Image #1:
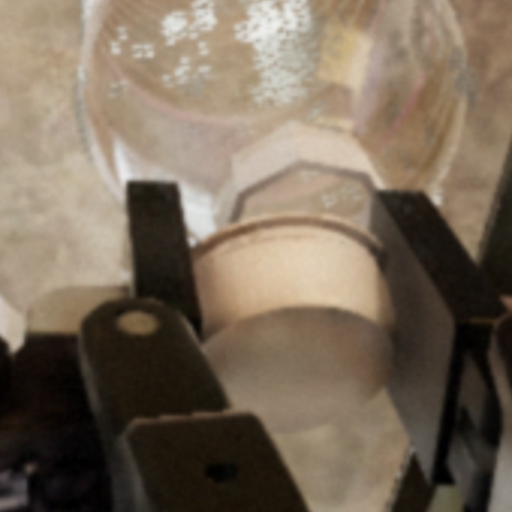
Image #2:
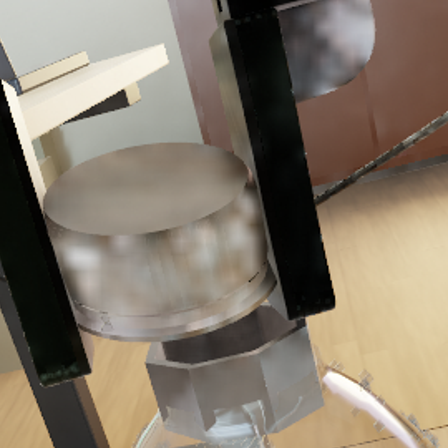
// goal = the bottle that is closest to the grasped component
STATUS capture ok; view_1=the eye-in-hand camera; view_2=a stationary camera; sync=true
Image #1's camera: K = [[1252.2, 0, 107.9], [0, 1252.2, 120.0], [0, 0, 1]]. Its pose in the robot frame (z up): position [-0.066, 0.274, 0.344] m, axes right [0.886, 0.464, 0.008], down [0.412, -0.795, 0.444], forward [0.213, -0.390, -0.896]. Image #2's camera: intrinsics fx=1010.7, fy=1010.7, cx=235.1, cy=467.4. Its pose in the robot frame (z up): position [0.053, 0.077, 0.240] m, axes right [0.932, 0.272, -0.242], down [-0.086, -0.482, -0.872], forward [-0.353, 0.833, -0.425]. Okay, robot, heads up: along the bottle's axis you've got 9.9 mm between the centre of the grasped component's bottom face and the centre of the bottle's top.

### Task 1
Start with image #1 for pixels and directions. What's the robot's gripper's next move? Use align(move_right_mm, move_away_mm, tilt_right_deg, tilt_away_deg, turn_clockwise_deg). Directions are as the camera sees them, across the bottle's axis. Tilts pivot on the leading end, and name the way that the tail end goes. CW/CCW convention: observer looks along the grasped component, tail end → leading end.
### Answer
align(6.1, -0.1, 0, -16, 0)
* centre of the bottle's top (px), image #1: [308, 237]
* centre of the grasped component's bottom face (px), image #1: [274, 288]
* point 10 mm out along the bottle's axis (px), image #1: [320, 277]
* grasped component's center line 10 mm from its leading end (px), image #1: [288, 349]
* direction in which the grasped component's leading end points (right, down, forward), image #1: [-0.08, -0.67, 0.74]
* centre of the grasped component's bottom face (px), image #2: [169, 281]
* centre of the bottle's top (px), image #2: [225, 333]
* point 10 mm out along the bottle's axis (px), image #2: [207, 265]
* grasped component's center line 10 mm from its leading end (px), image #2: [157, 214]
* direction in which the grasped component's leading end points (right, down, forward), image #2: [0.11, 0.75, 0.65]
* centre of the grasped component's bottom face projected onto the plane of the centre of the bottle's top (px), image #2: [188, 348]
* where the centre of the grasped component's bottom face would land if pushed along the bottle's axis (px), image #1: [265, 248]
